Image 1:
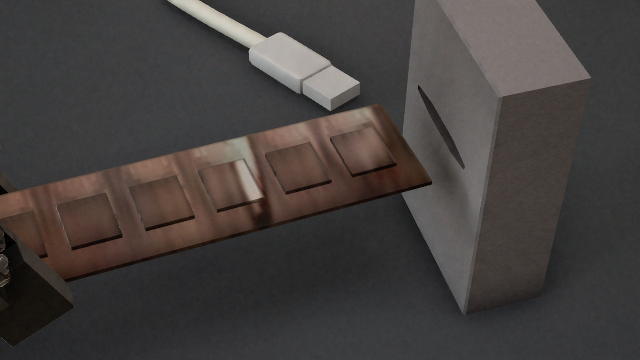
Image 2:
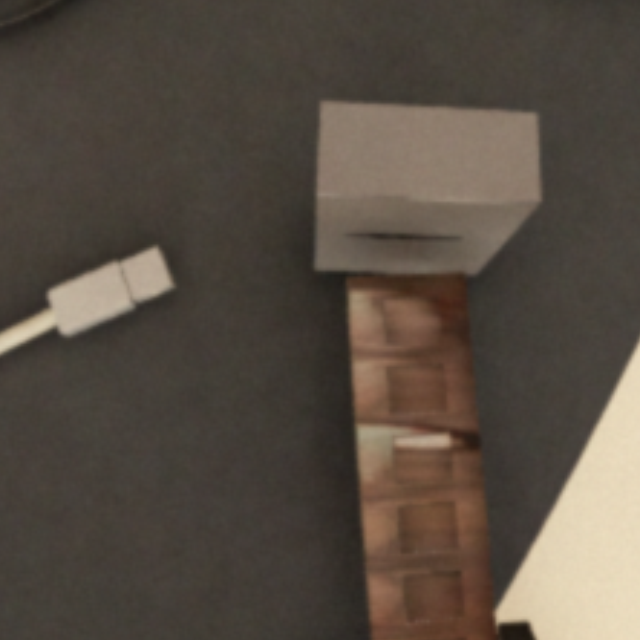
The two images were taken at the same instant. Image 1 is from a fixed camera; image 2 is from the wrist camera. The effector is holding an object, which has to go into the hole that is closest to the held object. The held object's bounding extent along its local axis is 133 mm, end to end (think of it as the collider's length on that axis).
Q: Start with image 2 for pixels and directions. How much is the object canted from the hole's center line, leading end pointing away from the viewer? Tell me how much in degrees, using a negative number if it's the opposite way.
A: 1

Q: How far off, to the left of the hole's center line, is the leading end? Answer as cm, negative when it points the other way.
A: 0.0

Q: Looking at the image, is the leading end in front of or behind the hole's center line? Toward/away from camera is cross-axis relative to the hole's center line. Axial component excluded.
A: Behind

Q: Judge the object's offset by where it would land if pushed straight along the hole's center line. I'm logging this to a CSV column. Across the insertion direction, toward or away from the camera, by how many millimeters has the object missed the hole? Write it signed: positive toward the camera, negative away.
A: -3

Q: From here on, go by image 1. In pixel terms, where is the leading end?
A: (405, 142)

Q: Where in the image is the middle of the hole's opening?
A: (440, 126)

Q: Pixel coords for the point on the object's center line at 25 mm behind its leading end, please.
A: (305, 168)

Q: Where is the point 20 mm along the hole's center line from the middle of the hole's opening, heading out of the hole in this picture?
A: (358, 143)

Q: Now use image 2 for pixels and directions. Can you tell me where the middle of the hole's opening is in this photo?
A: (405, 236)

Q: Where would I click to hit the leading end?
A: (405, 274)

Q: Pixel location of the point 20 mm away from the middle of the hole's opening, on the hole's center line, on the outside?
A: (405, 321)

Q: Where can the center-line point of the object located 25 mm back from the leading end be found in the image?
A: (413, 380)

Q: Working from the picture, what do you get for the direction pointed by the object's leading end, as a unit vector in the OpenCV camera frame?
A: [-0.08, -0.94, 0.34]

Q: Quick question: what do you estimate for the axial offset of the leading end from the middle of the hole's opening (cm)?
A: 0.8

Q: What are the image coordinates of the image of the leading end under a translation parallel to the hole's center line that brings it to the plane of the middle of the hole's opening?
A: (406, 239)

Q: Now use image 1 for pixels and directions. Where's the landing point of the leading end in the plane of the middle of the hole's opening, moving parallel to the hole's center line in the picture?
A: (440, 135)

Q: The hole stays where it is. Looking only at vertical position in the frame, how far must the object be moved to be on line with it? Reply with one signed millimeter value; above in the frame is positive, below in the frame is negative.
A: +2 mm

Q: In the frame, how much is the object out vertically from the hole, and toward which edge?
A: 2 mm, toward the bottom edge
